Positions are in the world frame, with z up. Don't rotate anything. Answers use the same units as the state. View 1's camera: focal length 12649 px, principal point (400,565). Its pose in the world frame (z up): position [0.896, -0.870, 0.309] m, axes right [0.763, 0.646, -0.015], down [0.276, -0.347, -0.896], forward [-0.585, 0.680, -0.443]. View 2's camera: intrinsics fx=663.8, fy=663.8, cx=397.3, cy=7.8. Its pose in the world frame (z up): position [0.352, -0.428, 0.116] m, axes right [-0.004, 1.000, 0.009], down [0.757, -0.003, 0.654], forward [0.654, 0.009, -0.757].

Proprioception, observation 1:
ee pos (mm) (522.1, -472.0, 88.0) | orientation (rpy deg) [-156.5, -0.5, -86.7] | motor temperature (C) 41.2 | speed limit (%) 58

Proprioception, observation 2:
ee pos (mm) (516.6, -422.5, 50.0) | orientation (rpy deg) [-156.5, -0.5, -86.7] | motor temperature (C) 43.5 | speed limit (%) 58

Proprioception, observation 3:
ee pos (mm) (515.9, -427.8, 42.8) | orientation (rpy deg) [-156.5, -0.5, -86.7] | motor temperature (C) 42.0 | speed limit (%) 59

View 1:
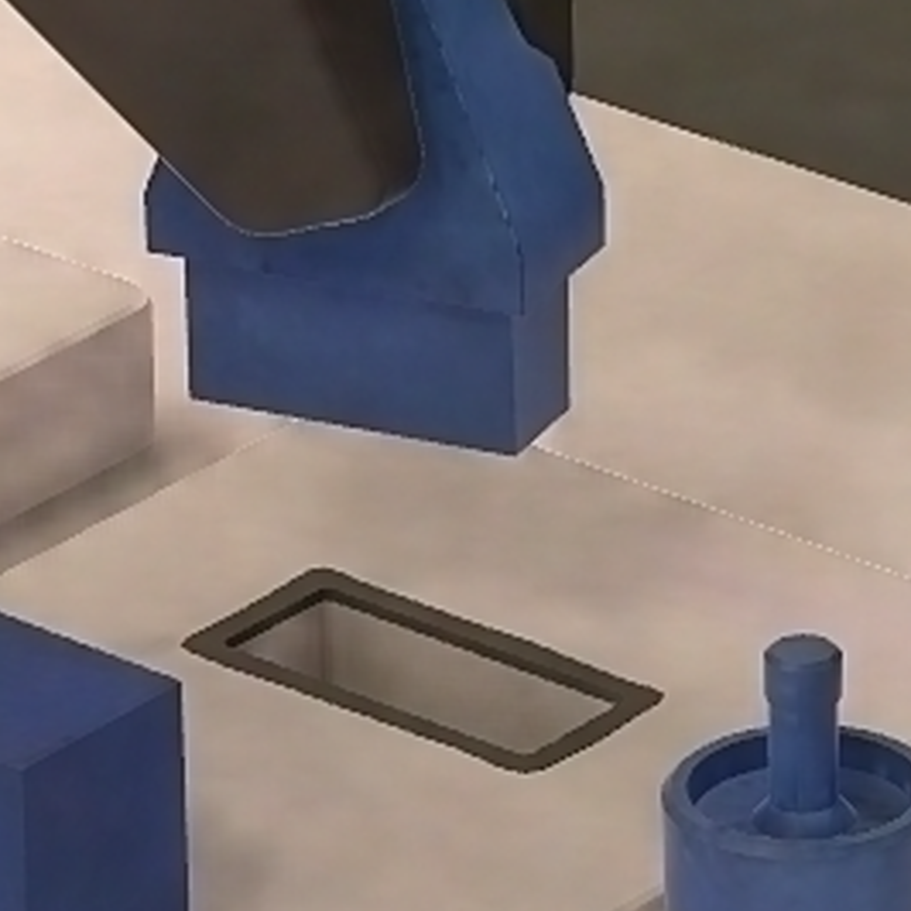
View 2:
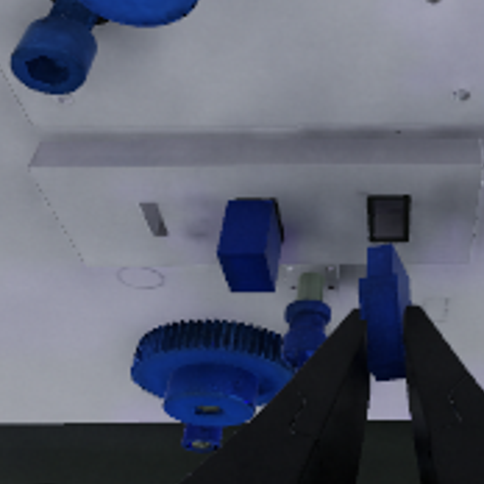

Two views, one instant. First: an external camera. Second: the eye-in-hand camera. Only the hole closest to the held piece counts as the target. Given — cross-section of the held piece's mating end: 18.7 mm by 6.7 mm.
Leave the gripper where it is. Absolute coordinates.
(515.9, -427.8, 42.8)
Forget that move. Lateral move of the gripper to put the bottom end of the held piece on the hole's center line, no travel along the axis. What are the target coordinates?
(518.8, -427.9, 42.8)
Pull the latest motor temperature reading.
42.0 C
